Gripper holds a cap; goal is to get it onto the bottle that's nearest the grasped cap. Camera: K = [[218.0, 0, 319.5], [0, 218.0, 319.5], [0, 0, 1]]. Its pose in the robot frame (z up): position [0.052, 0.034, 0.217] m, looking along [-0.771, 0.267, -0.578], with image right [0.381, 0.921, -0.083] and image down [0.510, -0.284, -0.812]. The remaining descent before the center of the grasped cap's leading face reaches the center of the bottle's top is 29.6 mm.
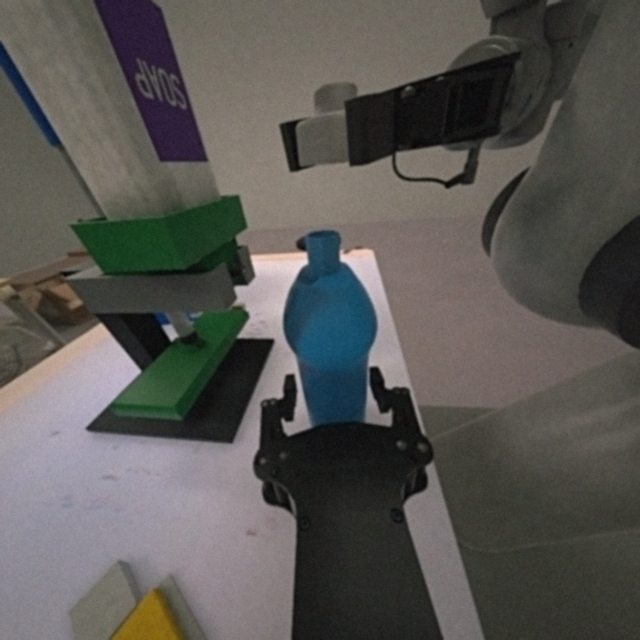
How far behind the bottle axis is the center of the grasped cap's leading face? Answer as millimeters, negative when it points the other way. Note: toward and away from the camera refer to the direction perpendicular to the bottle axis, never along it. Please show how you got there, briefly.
Lower end at (336, 163), bottle at (322, 234)
Gap along the axis ≈ 29.6 mm
Pushed straight on, it lands at (339, 231)
Its miss has a component of 1.0 px away from the viewer
Scale that way ≈ 0.49 px/mm
Offset = 1.0 / 0.49 = 2.0 mm
Final answer: 2.0
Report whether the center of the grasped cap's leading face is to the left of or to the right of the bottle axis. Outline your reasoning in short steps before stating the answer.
Lower end at (336, 163), bottle at (322, 234)
Gap along the axis ≈ 29.6 mm
Pushed straight on, it lands at (339, 231)
Its miss has a component of 17.2 px to the right
Scale that way ≈ 1.9 px/mm
Offset = 17.2 / 1.9 = 9.1 mm
Final answer: right
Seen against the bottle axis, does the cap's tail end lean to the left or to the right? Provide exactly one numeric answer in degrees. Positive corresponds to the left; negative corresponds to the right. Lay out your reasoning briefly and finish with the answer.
Lower end at (336, 163)
20 mm back along its center line: (335, 101)
If it were straight, that would be at (335, 101)
The difference has a component of 0.3 px to the right
At about 2.53 px/mm, that's 0.3 / 2.53 = 0.1 mm
Its tail end leans asin(0.1 / 20) = 0° that way
Final answer: 0
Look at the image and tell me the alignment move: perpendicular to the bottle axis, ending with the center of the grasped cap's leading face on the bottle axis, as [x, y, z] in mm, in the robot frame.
[-1.8, -9.1, 0.0]
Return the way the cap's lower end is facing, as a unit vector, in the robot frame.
[0.00, -0.01, -1.00]
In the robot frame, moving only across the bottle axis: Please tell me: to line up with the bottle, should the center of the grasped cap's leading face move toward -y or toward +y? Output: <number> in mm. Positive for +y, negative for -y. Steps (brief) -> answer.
Move to the right ≈ -9.1 mm, along [0.41, 0.91, 0.00]
Move away from the viewer ≈ -2.1 mm, along [-0.91, 0.41, 0.00]
y: -9.1 × 0.91 + -2.1 × 0.41 = -9.1 mm
Final answer: -9.1
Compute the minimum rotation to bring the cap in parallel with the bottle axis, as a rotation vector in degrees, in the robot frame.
[0, 0, 0]
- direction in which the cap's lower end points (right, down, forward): [0.08, 0.82, 0.57]
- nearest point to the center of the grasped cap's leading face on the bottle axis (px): (316, 165)
